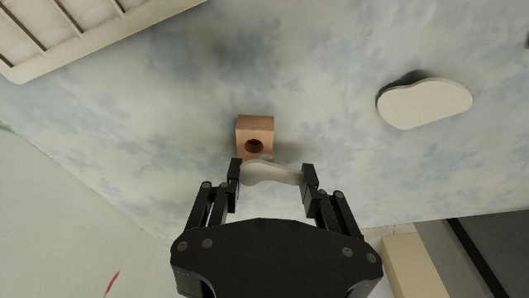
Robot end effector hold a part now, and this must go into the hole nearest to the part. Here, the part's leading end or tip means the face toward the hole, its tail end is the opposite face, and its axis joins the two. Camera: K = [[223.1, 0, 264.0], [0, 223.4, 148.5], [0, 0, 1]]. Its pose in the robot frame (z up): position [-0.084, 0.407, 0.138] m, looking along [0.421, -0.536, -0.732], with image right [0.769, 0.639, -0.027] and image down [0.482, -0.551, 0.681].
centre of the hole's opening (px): [253, 146]
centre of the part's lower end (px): [266, 156]
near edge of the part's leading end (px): [266, 151]
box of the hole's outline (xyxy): [244, 139, 263, 153]
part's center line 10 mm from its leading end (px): [266, 167]
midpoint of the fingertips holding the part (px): [271, 174]
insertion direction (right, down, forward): [0.03, -0.68, 0.73]
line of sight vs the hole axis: 42.5°
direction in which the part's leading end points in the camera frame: [0.01, -0.69, 0.72]
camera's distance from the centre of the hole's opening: 16.3 cm
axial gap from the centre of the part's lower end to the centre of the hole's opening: 8.9 mm
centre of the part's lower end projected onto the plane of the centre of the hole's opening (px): [266, 148]
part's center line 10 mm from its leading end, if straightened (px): [266, 167]

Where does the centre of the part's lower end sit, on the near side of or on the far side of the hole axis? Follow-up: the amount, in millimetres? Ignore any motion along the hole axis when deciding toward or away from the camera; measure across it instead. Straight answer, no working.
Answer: 1.0 mm to the far side

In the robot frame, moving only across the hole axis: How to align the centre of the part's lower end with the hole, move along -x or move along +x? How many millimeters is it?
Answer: 8.2 mm -x

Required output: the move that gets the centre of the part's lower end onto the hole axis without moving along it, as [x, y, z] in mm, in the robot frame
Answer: [-8.2, -4.8, 0.0]

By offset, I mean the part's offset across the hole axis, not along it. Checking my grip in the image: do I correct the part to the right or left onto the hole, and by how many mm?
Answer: Left, 9.5 mm

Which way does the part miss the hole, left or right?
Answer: right

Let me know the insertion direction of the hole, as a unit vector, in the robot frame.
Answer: [0.00, 0.00, -1.00]
